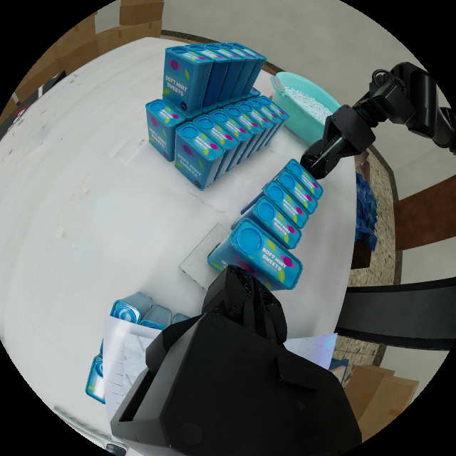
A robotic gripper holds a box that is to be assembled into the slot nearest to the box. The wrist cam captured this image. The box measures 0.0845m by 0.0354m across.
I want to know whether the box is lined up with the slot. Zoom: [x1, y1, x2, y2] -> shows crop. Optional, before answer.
[160, 220, 290, 350]
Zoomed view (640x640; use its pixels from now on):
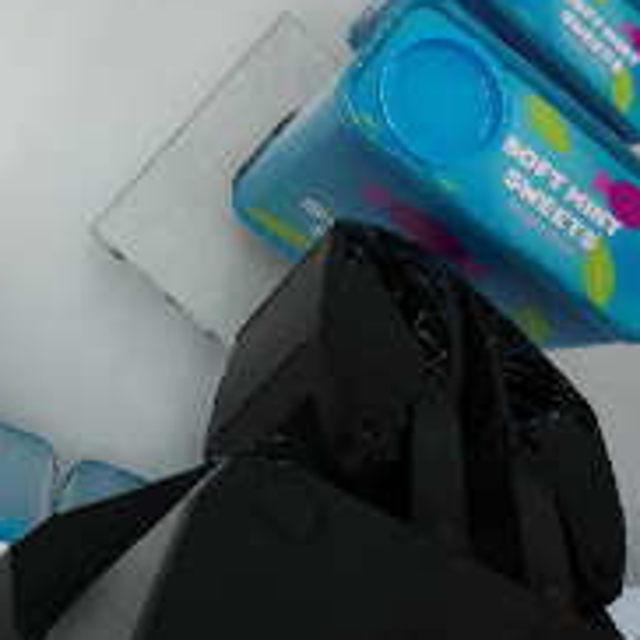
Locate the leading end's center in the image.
(367, 246)
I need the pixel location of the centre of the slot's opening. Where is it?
(369, 239)
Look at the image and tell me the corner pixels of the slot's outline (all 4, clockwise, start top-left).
(302, 96), (506, 276), (435, 375), (218, 193)
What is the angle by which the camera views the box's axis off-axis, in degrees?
22
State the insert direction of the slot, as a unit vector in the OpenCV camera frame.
[-0.28, 0.24, 0.93]
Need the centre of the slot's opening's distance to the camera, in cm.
26.9 cm
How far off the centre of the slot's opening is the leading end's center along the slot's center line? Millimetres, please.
Hard to tell from this far: roughly 0 to 23 mm. A closer look would help.
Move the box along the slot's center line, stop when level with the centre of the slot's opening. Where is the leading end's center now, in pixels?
(358, 247)
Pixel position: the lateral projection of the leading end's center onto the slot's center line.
(379, 238)
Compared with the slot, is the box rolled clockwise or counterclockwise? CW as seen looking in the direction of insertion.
Counterclockwise
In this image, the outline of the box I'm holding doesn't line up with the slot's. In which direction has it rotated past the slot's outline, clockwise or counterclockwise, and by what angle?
Counterclockwise, 2°.
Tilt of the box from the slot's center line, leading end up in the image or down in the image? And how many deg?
7 deg down
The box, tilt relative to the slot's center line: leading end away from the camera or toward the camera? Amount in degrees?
2 deg toward
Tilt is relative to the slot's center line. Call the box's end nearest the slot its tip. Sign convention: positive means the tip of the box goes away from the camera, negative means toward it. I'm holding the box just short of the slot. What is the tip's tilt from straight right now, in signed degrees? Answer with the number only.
-2
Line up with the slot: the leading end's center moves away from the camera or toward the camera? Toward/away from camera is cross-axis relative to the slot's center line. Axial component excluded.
Away
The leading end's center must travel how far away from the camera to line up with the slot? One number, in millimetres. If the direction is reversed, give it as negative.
3.9
